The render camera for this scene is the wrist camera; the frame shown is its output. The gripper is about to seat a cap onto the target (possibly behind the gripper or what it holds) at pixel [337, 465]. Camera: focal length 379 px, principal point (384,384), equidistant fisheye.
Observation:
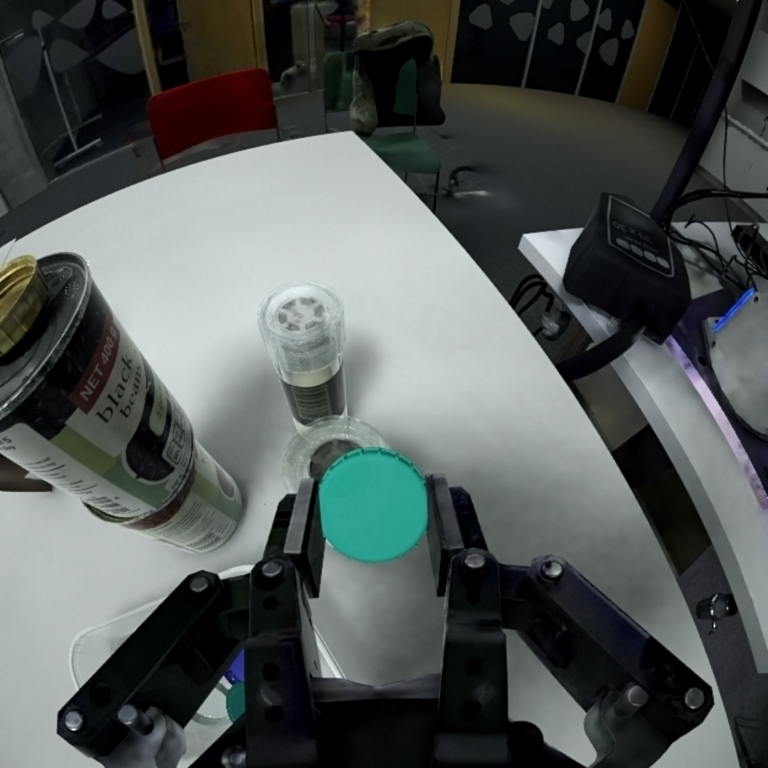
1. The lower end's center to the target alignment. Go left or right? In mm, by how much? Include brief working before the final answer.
Lower end at (373,503), target at (337,465)
Gap along the axis ≈ 12.7 mm
Pushed straight on, it lands at (372,510)
Its miss has a component of 31.1 px right
Scale that way ≈ 2.51 px/mm
Offset = 31.1 / 2.51 = 12.4 mm
So: Left, 12.4 mm
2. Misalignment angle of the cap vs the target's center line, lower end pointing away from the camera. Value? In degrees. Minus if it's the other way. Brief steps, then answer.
Lower end at (373,503)
10 mm back along its center line: (372,510)
If it were straight, that would be at (373,495)
The difference has a component of 13.2 px towards the camera
At about 2.87 px/mm, that's 13.2 / 2.87 = 4.6 mm
Its upper end leans asin(4.6 / 10) = 27° that way, so its lower end points away from the camera
So: 27
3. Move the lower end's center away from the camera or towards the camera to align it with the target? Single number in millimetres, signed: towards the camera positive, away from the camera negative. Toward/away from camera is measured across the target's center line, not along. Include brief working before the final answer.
Lower end at (373,503), target at (337,465)
Gap along the axis ≈ 12.7 mm
Pushed straight on, it lands at (372,510)
Its miss has a component of 48.6 px towards the camera
Scale that way ≈ 2.39 px/mm
Offset = 48.6 / 2.39 = 20.3 mm
So: -20.3
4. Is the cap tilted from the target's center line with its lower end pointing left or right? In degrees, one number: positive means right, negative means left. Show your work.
Lower end at (373,503)
10 mm back along its center line: (372,510)
If it were straight, that would be at (373,495)
The difference has a component of 2.6 px left
At about 3.0 px/mm, that's 2.6 / 3.0 = 0.9 mm
Its upper end leans asin(0.9 / 10) = 5° that way, so its lower end points right
So: 5
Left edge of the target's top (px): (279,469)
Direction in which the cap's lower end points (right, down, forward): [-0.01, 0.08, 1.00]
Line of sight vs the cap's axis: 14 degrees
